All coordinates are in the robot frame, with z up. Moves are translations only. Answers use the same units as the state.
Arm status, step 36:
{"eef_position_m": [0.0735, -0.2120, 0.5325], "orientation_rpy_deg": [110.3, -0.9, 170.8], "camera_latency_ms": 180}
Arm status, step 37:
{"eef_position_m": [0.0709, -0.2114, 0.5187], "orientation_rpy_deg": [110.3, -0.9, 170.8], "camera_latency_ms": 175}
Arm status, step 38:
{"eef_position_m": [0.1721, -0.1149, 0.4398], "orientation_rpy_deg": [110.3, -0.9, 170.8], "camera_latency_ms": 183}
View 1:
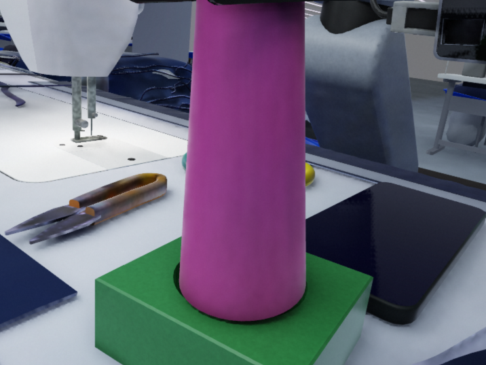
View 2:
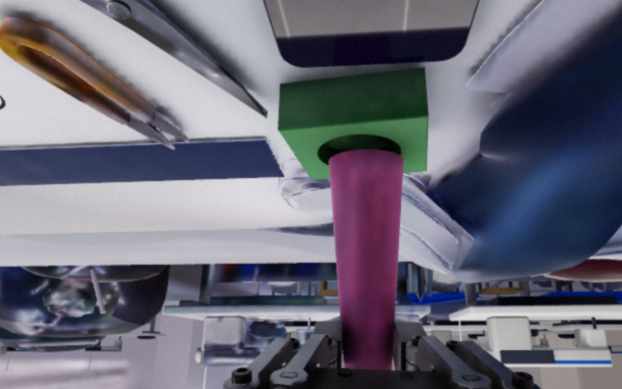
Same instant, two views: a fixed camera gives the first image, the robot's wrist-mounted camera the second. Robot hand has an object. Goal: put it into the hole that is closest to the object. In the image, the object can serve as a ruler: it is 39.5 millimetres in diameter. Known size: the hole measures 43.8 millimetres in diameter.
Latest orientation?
[110.3, -0.9, 170.8]

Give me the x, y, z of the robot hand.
[0.1721, -0.1149, 0.4398]

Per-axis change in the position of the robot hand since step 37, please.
[0.1012, 0.0965, -0.0789]
